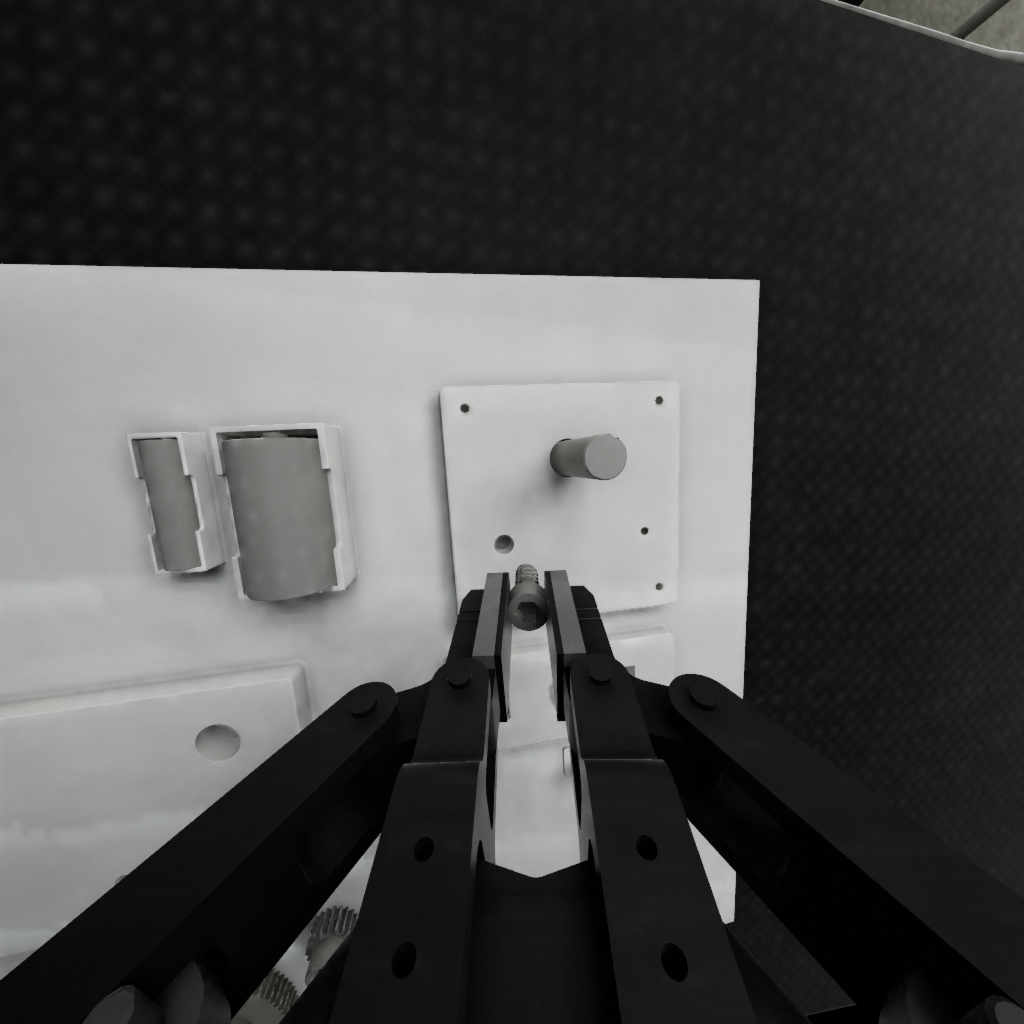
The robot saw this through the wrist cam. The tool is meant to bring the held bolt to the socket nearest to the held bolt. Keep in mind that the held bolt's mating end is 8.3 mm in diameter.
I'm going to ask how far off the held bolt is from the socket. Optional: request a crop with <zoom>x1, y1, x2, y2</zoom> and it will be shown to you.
<zoom>480, 510, 580, 610</zoom>
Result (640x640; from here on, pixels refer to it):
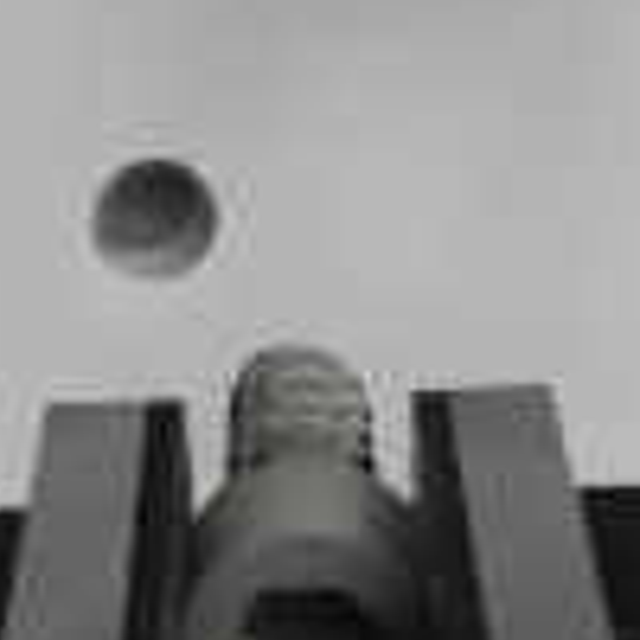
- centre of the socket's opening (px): [154, 222]
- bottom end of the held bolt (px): [298, 407]
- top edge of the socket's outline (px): [154, 161]
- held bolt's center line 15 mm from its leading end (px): [304, 525]
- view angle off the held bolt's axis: 24°
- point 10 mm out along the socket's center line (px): [175, 256]
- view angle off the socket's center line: 15°
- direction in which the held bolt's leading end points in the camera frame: [0.02, -0.24, 0.97]
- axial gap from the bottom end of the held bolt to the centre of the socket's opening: 31.4 mm
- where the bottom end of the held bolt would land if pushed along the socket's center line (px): [210, 275]
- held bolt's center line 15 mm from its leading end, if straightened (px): [356, 494]

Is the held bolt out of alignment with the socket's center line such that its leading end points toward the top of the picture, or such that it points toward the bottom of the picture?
up

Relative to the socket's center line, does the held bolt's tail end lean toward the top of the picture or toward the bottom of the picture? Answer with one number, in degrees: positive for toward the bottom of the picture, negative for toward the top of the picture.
6

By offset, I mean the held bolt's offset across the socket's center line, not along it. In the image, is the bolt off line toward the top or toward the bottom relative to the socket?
Toward the bottom

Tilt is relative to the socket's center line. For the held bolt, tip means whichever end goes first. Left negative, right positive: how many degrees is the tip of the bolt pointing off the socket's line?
10°

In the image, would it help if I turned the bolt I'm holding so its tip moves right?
No
